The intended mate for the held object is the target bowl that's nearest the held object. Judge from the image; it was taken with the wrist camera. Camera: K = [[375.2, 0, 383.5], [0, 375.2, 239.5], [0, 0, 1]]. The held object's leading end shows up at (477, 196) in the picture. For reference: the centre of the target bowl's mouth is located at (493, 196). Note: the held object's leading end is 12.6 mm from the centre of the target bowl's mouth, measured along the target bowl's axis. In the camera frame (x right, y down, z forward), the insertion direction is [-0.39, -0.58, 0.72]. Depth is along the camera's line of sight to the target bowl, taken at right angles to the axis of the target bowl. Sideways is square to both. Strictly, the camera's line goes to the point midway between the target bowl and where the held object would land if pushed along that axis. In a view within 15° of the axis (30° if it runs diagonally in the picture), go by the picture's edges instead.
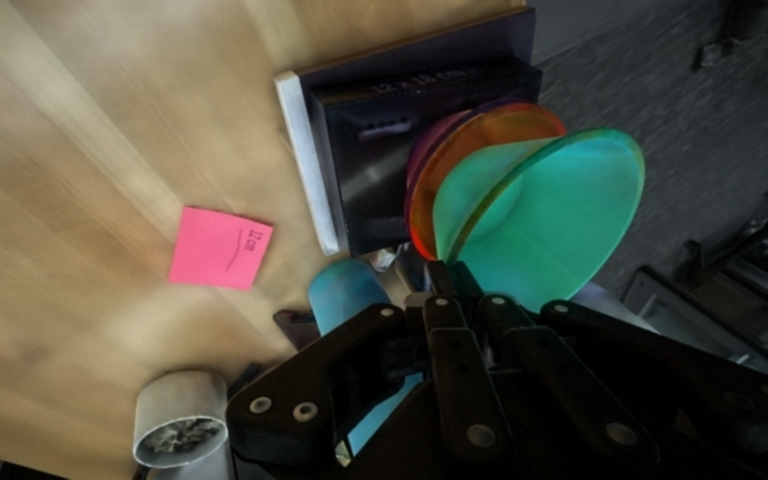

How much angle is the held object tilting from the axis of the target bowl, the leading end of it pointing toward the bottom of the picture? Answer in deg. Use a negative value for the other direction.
3
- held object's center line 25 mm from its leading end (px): (505, 217)
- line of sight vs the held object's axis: 49°

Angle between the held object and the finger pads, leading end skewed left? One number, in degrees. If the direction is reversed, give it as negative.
23
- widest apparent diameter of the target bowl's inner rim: 179 px
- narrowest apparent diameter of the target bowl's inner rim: 112 px
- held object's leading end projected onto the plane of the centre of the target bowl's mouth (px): (465, 186)

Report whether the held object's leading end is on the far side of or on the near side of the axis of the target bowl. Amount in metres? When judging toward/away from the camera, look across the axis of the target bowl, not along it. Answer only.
0.026 m to the near side
